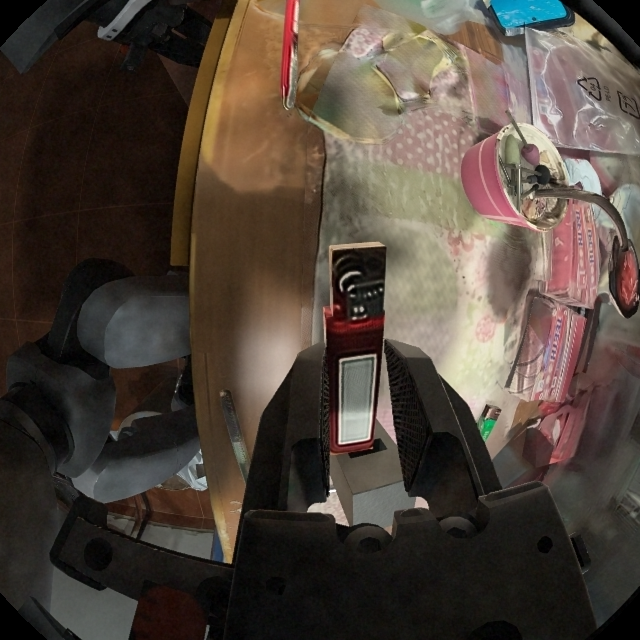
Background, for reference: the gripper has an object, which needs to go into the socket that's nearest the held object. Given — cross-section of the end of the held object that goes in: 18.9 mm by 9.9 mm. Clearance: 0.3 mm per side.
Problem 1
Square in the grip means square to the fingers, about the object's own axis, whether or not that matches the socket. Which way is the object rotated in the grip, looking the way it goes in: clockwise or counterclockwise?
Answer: counterclockwise

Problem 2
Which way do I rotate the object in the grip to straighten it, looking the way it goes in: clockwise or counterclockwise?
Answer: clockwise

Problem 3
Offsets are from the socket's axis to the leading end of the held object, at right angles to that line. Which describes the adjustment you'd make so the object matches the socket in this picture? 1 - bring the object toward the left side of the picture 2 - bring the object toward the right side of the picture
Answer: 2

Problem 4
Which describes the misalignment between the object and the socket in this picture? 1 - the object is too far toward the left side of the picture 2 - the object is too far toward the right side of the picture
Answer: 1

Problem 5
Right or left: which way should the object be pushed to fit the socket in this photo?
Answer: It should be pushed to the right.

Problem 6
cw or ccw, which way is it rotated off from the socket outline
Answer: cw

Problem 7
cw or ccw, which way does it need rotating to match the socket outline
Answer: ccw

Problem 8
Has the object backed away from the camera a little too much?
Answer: No

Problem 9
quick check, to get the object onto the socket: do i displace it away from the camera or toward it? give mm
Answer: away from the camera, 11.1 mm

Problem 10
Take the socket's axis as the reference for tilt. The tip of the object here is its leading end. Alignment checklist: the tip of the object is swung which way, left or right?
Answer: left

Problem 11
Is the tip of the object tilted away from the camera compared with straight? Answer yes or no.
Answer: yes
